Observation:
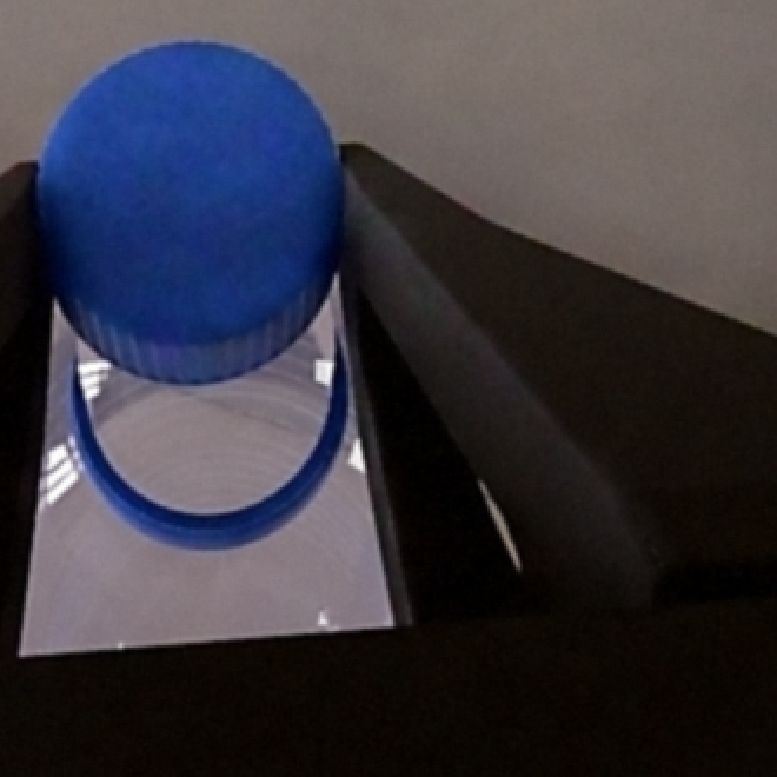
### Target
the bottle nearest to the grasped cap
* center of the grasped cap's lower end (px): [193, 225]
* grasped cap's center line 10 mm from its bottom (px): [190, 188]
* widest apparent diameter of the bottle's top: 266 px
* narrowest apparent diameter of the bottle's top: 253 px
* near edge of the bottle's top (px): [216, 479]
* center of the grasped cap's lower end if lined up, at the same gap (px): [204, 301]
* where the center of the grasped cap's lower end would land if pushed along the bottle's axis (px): [195, 262]

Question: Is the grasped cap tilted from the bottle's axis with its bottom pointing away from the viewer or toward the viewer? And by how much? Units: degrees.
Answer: 7 degrees away

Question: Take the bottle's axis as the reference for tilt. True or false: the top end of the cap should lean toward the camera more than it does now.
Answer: False

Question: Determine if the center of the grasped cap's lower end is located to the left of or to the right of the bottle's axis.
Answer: left

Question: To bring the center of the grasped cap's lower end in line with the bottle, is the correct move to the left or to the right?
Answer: right

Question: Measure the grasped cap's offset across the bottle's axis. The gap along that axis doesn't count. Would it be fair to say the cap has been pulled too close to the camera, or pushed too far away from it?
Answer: pushed

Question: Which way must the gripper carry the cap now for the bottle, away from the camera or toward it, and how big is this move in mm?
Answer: Toward the camera, 7.6 mm.
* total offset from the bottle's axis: 7.6 mm
